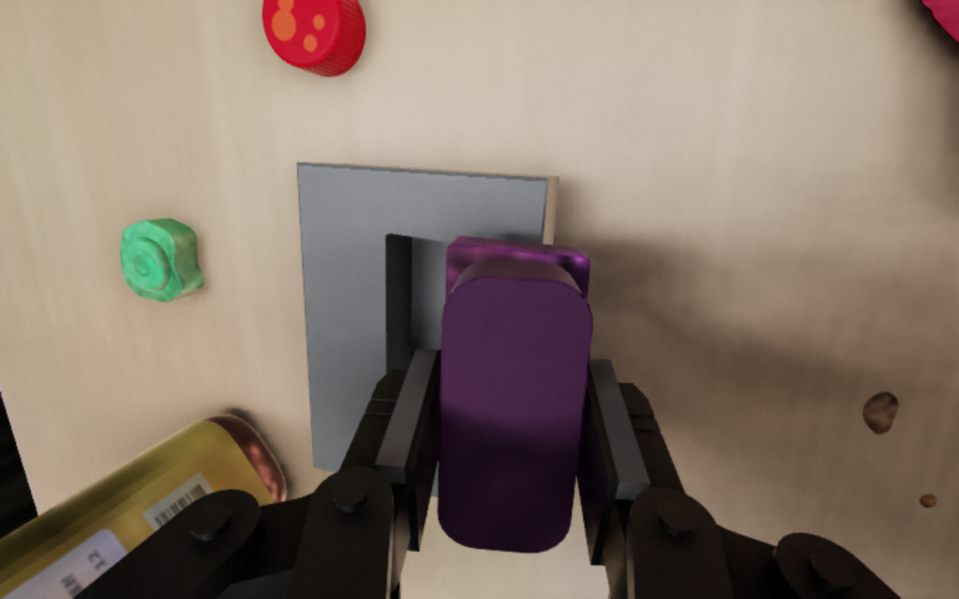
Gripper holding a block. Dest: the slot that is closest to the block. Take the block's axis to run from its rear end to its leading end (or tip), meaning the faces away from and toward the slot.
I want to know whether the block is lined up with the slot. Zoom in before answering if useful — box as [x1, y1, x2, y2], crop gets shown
[240, 59, 780, 599]
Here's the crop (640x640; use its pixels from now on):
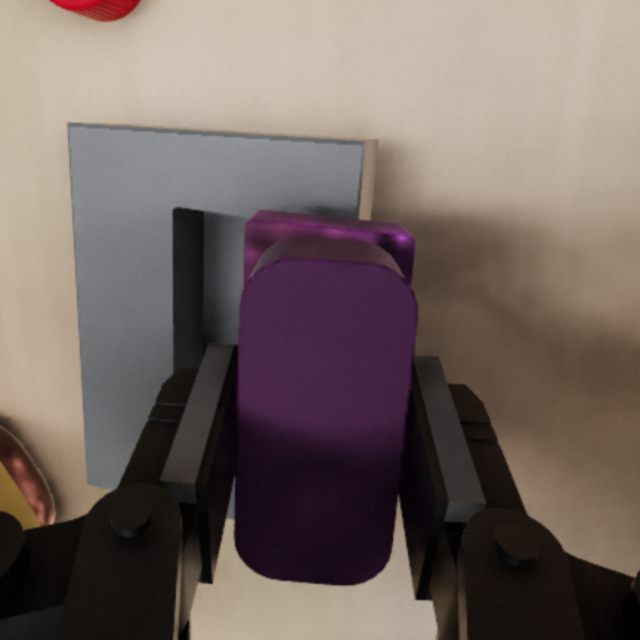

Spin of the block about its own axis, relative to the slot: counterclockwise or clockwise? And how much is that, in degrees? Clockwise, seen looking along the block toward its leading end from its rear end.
Counterclockwise, 1°

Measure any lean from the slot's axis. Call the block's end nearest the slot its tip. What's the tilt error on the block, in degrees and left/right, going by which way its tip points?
11° left

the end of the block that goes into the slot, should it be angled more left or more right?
right

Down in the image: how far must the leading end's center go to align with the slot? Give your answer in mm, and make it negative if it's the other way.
3.3

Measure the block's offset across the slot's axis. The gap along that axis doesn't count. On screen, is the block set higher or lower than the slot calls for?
higher

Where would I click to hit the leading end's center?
(320, 356)

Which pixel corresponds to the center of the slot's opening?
(228, 334)

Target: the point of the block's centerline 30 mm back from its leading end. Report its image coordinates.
(319, 422)

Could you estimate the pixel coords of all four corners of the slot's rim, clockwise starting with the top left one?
(172, 206), (293, 218), (279, 453), (173, 431)

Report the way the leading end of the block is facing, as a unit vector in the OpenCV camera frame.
[0.07, -0.26, 0.96]

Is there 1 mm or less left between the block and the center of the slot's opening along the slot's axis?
No

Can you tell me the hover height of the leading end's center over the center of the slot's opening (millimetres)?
15.6 mm

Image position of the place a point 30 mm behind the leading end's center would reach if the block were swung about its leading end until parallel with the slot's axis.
(285, 421)

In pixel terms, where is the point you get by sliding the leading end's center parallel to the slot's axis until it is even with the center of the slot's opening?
(332, 333)
